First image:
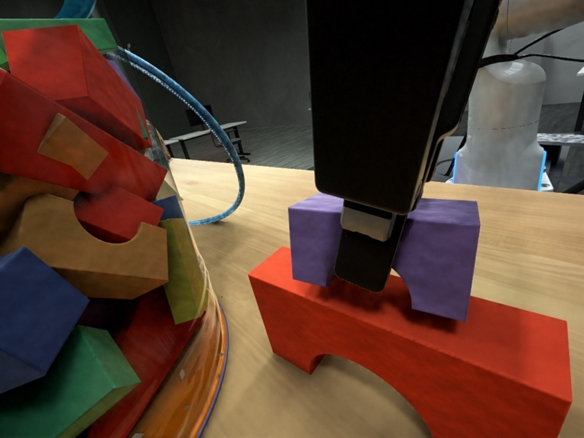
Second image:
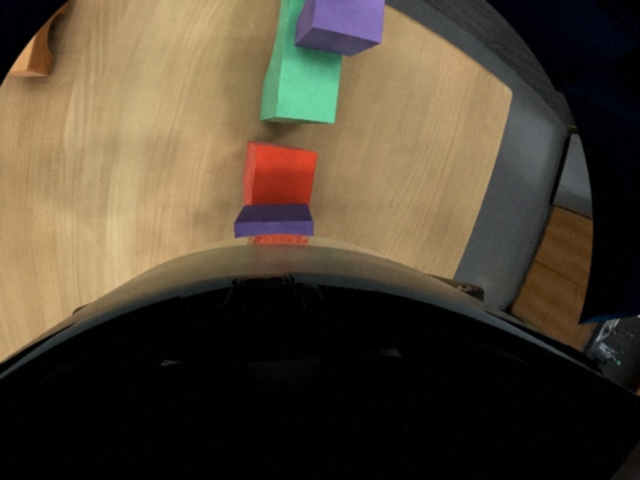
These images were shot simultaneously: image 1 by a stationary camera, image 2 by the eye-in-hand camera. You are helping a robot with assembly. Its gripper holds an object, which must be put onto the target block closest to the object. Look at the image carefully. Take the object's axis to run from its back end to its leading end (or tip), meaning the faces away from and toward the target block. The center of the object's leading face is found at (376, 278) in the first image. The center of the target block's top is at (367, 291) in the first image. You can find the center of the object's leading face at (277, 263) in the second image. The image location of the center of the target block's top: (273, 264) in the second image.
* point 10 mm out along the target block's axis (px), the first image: (366, 276)
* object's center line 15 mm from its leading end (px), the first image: (377, 250)
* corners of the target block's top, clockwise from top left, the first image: (246, 274), (283, 245), (568, 319), (574, 405)
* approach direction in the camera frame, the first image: [0.19, 0.89, 0.42]
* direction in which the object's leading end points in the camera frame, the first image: [0.06, 0.96, 0.28]
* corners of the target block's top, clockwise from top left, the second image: (257, 144), (318, 152), (288, 351), (240, 352)
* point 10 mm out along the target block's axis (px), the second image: (276, 271)
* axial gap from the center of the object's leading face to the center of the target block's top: 10.4 mm
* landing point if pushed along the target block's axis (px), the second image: (274, 256)
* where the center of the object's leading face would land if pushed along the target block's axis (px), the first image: (377, 295)

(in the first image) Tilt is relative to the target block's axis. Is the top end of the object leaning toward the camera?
No

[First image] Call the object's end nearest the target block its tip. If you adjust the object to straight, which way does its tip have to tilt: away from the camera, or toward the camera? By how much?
Away from the camera, 10 degrees

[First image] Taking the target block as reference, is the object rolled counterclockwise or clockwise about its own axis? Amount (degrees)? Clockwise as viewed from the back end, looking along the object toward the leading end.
9 degrees counterclockwise

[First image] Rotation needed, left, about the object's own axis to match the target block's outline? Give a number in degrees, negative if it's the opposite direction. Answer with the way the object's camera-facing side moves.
9

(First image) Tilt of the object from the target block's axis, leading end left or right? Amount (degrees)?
5 degrees left

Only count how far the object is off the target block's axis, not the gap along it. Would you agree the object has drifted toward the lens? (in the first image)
Yes

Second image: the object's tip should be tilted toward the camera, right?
yes

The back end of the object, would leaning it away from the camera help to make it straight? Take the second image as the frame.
Yes
